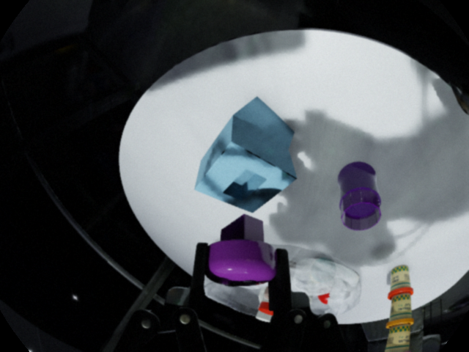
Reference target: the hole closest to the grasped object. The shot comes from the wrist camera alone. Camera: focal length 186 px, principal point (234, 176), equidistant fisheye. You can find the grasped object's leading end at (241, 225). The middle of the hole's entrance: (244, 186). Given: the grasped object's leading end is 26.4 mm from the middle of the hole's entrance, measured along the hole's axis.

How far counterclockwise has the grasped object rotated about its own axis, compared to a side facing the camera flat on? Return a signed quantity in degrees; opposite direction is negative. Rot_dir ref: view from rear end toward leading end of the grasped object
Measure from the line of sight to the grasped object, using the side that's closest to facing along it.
-36
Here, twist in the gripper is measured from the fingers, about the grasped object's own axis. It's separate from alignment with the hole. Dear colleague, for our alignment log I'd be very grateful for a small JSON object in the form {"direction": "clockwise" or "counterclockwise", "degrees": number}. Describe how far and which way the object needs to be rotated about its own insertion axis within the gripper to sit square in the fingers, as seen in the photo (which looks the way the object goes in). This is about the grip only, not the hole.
{"direction": "counterclockwise", "degrees": 24}
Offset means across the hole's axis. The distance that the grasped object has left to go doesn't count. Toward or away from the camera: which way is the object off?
Away from the camera
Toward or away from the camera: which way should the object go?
Toward the camera
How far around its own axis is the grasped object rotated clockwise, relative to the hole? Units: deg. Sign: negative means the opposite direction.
2
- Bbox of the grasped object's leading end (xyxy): [220, 212, 263, 235]
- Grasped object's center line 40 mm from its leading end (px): (240, 283)
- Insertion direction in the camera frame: [0.03, -0.72, 0.70]
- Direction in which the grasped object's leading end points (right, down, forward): [0.03, -0.72, 0.69]
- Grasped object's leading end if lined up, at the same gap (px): (244, 217)
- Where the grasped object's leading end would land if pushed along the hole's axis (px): (241, 195)
